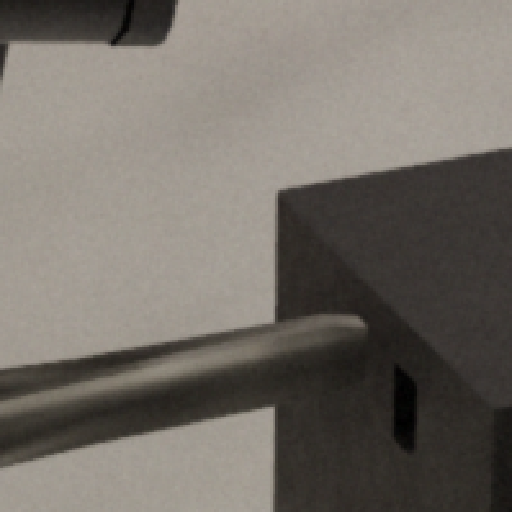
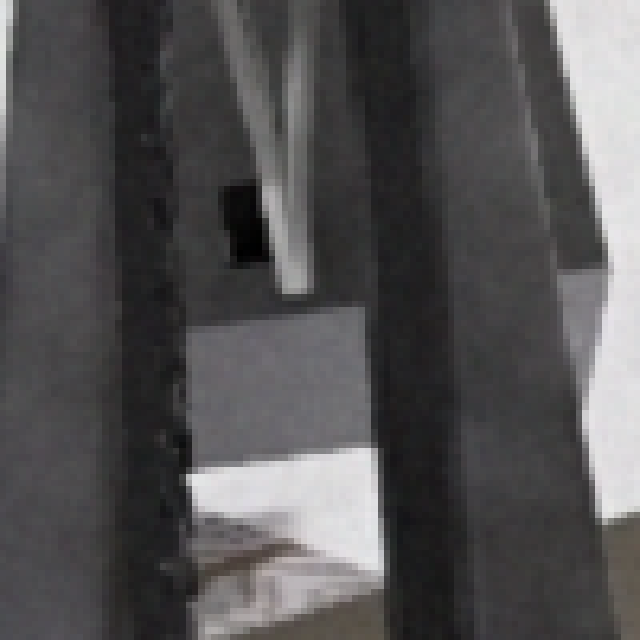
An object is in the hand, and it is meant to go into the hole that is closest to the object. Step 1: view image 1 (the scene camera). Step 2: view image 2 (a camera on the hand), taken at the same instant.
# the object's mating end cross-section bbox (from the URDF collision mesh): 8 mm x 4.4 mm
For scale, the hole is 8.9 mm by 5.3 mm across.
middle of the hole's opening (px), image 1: [404, 411]
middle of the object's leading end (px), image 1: [361, 346]
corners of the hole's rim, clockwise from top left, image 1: [394, 361], [416, 384], [414, 461], [392, 438]
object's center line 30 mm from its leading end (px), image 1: [85, 402]
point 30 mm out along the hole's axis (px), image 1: [132, 467]
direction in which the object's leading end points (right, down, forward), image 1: [0.90, -0.16, 0.40]
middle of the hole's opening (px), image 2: [250, 222]
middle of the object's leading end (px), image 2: [293, 263]
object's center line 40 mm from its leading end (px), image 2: [271, 42]
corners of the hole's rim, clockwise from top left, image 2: [217, 185], [271, 177], [284, 260], [228, 268]
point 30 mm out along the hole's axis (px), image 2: [223, 68]
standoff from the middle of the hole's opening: 0.3 cm
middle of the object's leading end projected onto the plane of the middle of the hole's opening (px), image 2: [295, 278]
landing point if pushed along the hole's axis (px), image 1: [391, 340]

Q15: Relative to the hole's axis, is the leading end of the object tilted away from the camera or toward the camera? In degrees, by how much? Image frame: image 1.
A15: toward, 1°

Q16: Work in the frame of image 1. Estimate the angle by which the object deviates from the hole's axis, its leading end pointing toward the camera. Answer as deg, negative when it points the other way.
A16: 1

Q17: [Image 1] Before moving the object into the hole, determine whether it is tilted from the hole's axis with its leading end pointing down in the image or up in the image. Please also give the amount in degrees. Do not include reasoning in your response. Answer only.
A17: 0°
